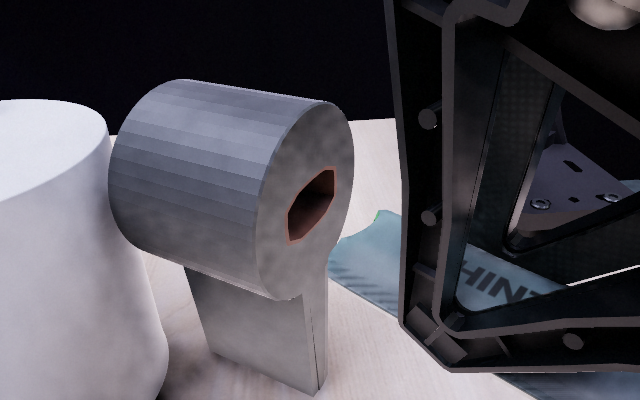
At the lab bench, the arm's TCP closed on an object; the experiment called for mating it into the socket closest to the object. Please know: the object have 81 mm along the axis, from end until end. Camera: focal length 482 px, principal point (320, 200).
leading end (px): (359, 244)
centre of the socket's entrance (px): (312, 203)
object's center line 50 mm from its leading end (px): (582, 354)
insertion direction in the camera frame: [-0.88, -0.23, 0.42]
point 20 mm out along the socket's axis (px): (380, 221)
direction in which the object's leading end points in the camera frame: [-0.76, -0.35, 0.54]
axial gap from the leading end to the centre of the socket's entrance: 20 mm
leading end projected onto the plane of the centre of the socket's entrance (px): (287, 223)
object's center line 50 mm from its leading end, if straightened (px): (594, 312)
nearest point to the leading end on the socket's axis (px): (380, 221)
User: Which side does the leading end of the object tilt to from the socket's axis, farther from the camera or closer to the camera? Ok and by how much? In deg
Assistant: farther, 8°
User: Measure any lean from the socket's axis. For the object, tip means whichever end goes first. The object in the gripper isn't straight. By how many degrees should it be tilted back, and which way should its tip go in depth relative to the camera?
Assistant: 8°, tip toward the camera
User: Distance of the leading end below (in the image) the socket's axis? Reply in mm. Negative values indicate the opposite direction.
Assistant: +7
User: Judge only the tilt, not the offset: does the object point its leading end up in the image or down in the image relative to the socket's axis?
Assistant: up
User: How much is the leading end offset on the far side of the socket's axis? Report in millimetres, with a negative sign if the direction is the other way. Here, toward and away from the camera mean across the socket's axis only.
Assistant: -12
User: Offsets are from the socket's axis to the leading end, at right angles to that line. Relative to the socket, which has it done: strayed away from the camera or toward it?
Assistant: toward
